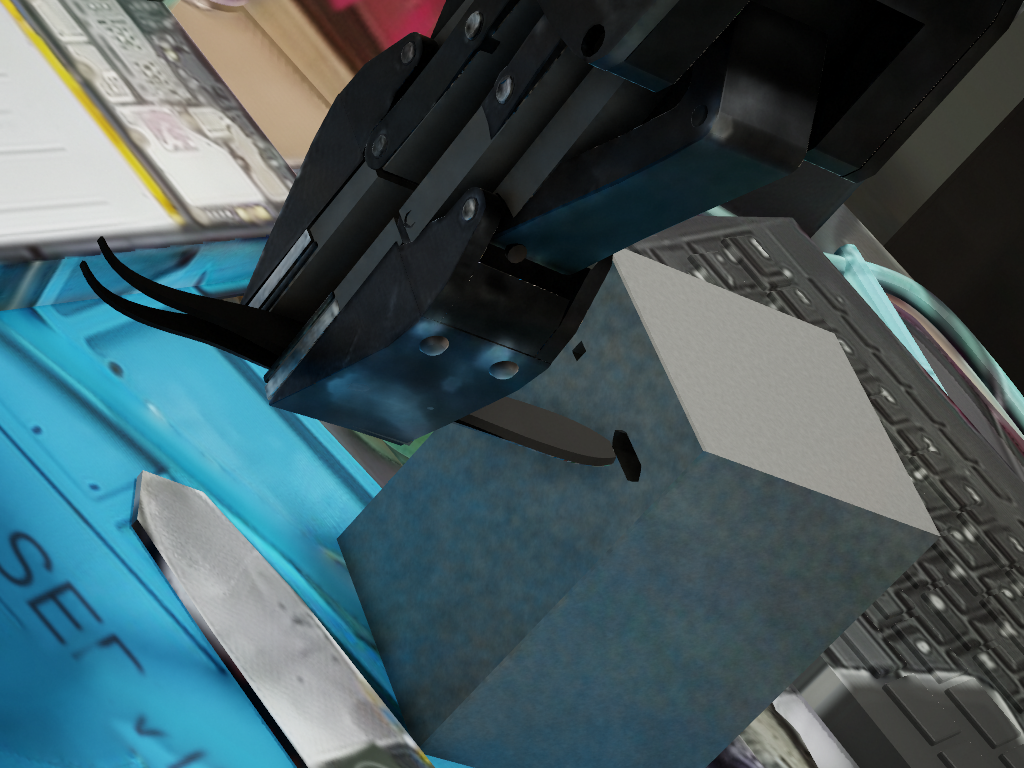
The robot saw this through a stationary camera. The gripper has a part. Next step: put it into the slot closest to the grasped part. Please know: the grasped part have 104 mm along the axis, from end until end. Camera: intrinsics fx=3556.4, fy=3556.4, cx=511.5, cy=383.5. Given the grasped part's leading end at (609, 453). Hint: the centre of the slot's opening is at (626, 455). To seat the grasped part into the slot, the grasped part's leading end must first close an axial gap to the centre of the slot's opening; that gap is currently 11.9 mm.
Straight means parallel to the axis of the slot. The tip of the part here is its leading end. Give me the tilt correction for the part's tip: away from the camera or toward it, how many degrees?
Away from the camera, 4°
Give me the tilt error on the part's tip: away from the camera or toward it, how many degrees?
Toward the camera, 4°
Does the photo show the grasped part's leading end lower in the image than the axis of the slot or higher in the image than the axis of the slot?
lower
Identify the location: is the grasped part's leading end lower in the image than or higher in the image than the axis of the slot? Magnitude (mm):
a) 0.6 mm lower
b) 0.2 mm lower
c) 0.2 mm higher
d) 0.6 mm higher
a
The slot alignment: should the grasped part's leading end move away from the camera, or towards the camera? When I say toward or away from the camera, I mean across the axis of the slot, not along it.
away
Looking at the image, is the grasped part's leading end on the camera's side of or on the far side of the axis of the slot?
camera's side
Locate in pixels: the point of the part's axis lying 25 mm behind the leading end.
(496, 415)
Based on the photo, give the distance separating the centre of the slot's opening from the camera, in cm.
62.8 cm
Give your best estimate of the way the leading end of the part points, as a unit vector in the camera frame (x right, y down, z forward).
[0.78, 0.27, 0.57]
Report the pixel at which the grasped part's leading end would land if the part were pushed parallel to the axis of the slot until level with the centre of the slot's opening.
(658, 470)
